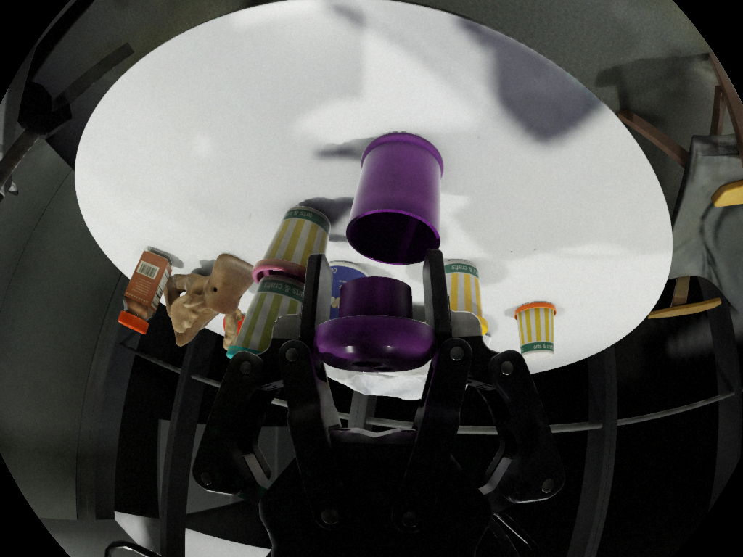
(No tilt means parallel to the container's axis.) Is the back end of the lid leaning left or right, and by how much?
Right, 7°
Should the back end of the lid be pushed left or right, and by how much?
Left, 7°
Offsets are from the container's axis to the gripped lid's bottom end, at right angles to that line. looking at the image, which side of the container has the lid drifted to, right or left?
left
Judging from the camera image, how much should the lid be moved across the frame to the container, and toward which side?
3.8 mm toward the right
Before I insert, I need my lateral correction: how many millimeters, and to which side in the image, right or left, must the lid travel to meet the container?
3.8 mm, right
